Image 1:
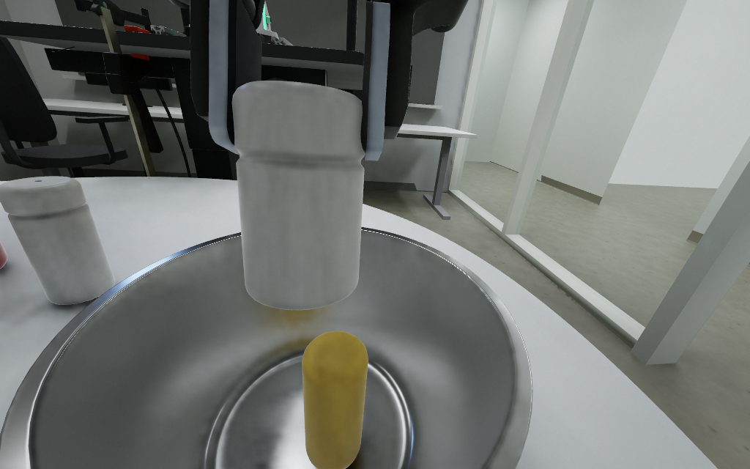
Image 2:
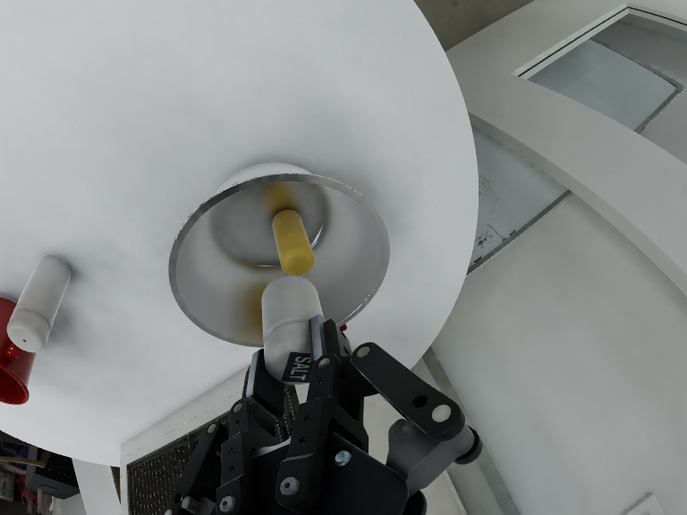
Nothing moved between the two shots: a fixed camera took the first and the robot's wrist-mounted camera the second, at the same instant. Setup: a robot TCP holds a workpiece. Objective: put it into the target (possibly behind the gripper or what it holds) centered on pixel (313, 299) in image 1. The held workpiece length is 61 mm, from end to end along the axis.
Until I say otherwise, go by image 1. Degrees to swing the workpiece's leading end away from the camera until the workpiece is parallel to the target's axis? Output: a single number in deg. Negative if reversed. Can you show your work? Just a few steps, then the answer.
If it were straight, the workpiece would be seen about 56° from end-on
It's seen about 63° from end-on
Its rear end leans 63 - 56 = 7° away from the camera, so its leading end points towards the camera
Answer: 7
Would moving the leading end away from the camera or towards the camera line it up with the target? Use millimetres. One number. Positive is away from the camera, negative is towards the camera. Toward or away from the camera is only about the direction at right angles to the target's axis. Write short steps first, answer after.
Image 1: leading end at (304, 284), target at (313, 299)
Image 2: leading end at (289, 297), target at (283, 278)
Let g be the gap along the axis, d the offset away from image 1's camera, and s the offset to the right in image 1
s ≈ -3.1 mm
In image 1 it looks 5.3 mm out along the axis: 0.79 g + 0.61 d + 0.01 s = 5.3
In image 2 it looks 13.0 mm out along the axis: 0.68 g - 0.59 d - 0.44 s = 13.0
Solving: g = 11.6 mm, d = -6.3 mm
Answer: 6.3
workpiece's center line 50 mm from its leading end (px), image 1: (303, 130)
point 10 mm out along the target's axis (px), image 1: (313, 277)
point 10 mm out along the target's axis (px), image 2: (285, 288)
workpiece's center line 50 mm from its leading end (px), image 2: (297, 354)
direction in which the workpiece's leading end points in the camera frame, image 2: [-0.21, -0.53, 0.82]
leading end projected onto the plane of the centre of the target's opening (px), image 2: (286, 285)
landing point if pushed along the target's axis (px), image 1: (305, 311)
